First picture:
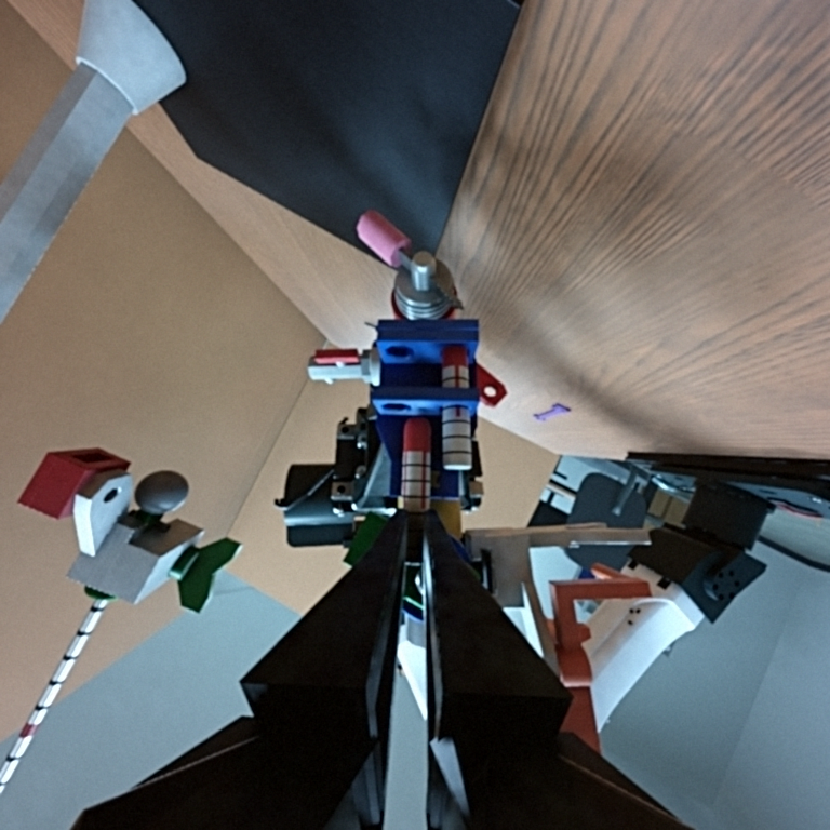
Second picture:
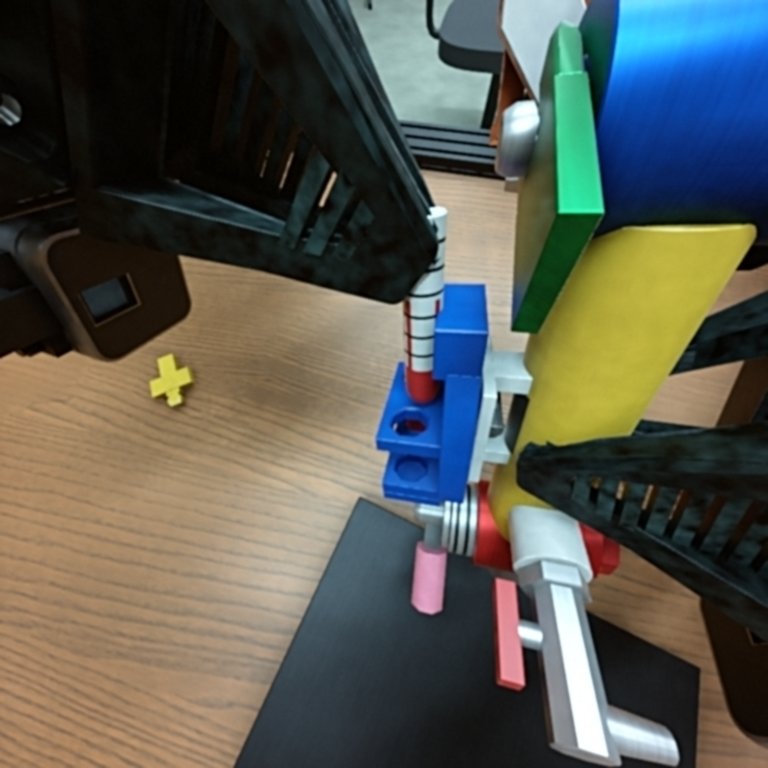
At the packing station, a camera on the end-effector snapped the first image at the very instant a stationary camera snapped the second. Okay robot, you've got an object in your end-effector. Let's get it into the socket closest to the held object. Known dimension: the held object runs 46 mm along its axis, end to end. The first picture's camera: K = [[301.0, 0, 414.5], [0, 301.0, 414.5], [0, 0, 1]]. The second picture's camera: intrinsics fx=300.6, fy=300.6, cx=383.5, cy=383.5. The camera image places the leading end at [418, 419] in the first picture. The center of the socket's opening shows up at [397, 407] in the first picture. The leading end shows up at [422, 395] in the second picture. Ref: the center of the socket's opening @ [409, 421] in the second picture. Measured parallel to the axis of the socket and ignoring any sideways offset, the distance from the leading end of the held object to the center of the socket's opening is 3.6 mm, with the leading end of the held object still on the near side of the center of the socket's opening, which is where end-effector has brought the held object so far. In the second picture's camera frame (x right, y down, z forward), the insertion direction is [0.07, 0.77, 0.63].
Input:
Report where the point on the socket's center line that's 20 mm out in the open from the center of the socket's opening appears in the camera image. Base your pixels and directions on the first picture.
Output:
[394, 465]

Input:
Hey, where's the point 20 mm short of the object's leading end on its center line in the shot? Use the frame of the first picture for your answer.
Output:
[416, 477]

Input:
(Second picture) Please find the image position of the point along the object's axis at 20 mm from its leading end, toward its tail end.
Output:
[422, 333]

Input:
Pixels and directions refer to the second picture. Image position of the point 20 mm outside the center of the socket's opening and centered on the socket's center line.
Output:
[407, 361]

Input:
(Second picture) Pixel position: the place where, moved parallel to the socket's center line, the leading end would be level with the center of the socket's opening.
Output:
[422, 404]

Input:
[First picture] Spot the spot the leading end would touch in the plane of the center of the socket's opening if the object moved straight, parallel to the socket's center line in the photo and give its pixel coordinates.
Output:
[418, 409]

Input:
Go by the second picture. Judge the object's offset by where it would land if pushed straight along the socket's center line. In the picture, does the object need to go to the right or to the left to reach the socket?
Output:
It needs to go to the left.

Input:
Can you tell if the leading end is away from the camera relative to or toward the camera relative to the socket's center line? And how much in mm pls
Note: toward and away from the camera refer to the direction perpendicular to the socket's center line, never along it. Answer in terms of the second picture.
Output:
away, 6.7 mm

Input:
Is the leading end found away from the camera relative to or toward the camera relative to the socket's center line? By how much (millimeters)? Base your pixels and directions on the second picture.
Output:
away, 6.7 mm

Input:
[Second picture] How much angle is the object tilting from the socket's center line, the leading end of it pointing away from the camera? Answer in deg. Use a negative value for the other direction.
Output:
0

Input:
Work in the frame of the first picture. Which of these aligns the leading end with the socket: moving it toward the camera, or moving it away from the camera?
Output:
toward

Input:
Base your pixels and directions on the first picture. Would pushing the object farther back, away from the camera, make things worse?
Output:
Yes

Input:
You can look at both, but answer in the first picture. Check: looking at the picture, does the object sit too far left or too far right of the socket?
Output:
Too far right

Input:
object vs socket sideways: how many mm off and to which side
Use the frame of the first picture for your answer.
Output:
7.4 mm, right
